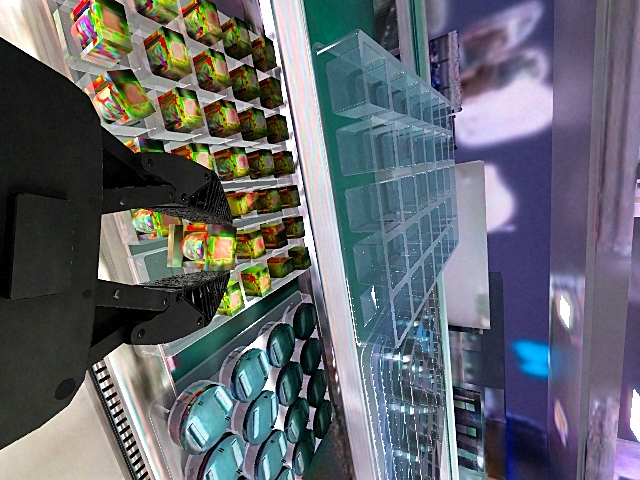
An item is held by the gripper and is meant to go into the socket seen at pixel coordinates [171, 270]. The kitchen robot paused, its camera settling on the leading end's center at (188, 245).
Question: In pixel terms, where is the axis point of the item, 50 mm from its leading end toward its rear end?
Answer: (222, 247)

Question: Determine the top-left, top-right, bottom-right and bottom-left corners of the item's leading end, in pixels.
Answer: (168, 228), (206, 231), (205, 261), (167, 261)

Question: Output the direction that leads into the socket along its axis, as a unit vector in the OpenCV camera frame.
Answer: [-0.87, 0.04, 0.50]

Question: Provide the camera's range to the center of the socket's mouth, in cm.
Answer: 27.7 cm

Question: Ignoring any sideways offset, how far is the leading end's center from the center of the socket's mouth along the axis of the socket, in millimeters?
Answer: 36.2 mm

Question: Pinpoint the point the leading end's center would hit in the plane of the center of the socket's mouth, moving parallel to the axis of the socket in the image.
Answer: (163, 247)

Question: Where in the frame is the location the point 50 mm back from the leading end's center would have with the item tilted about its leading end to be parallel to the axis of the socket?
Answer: (229, 243)

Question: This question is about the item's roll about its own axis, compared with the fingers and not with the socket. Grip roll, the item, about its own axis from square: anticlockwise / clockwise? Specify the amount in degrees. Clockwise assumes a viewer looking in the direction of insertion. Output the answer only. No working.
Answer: 0°

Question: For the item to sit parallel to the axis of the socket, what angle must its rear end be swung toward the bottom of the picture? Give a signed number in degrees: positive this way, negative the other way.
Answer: -4

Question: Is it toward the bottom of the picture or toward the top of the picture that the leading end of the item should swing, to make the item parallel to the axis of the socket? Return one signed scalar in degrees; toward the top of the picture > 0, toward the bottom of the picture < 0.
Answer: -4

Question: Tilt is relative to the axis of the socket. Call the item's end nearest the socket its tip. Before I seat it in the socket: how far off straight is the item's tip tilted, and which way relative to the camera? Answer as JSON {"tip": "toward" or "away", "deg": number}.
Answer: {"tip": "away", "deg": 7}

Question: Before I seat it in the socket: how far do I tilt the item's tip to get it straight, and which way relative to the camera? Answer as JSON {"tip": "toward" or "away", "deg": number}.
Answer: {"tip": "toward", "deg": 7}

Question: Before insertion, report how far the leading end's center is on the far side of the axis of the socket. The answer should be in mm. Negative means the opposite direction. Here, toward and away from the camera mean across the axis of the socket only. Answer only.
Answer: -8.2

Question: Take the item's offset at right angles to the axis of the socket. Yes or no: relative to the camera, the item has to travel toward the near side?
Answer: No

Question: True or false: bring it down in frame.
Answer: True

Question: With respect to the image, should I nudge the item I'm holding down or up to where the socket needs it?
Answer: down

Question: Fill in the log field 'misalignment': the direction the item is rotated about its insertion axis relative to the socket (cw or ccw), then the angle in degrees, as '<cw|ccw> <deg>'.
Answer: cw 16

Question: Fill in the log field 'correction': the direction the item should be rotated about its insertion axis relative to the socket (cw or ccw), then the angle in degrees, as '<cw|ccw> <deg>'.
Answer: ccw 16
